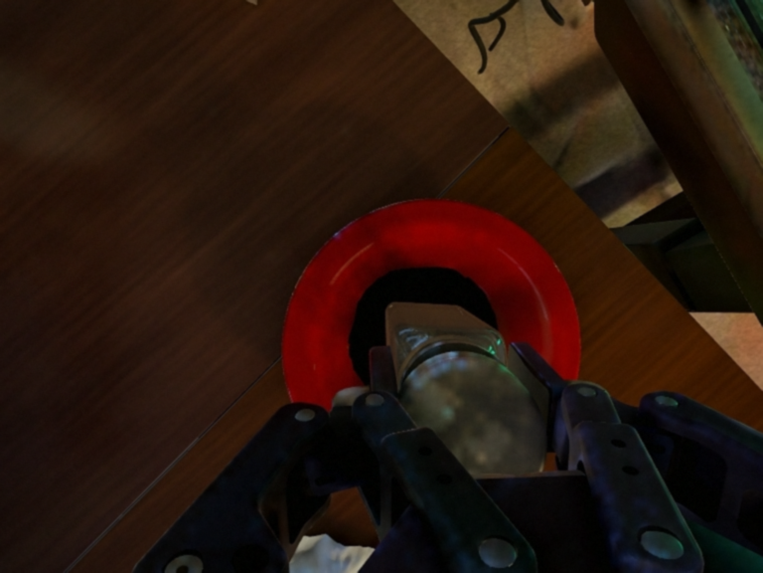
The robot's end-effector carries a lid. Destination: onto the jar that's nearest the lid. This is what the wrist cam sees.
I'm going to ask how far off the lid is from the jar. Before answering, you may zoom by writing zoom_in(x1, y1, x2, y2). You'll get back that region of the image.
zoom_in(340, 270, 630, 560)
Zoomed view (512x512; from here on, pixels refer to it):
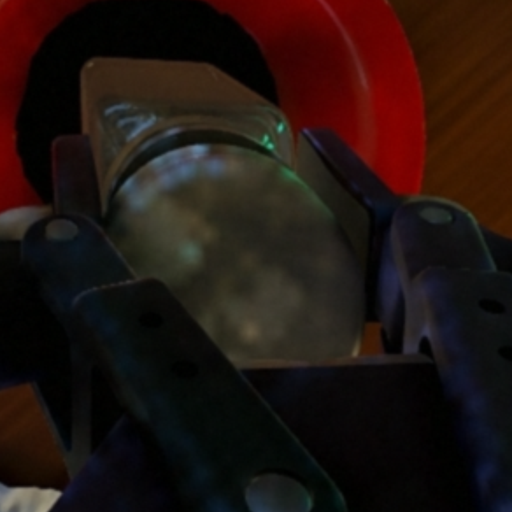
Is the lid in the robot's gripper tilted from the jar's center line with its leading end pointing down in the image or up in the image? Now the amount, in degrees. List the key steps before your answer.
Leading end at (221,276)
10 mm back along its center line: (235,293)
If it were straight, that would be at (235,297)
The difference has a component of 3.9 px up in the image
At about 5.96 px/mm, that's 3.9 / 5.96 = 0.7 mm
Its back end leans asin(0.7 / 10) = 4° that way, so its leading end points down in the image
Final answer: Down, 4°
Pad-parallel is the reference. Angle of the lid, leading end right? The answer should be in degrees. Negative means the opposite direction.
1
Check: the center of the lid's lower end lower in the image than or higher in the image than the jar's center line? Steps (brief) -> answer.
Leading end at (221,276), jar at (213,242)
Gap along the axis ≈ 8.6 mm
Pushed straight on, it lands at (211,260)
Its miss has a component of 18.6 px down in the image
Scale that way ≈ 5.25 px/mm
Offset = 18.6 / 5.25 = 3.5 mm
Final answer: Lower
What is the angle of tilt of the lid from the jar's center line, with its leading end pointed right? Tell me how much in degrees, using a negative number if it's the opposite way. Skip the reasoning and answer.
0
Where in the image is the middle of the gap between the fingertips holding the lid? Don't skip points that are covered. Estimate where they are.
(189,170)
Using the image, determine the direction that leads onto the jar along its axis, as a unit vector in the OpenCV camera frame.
[-0.04, -0.04, 1.00]
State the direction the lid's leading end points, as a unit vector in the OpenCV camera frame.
[-0.03, 0.03, 1.00]
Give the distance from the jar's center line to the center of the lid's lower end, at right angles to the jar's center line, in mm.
3.6 mm
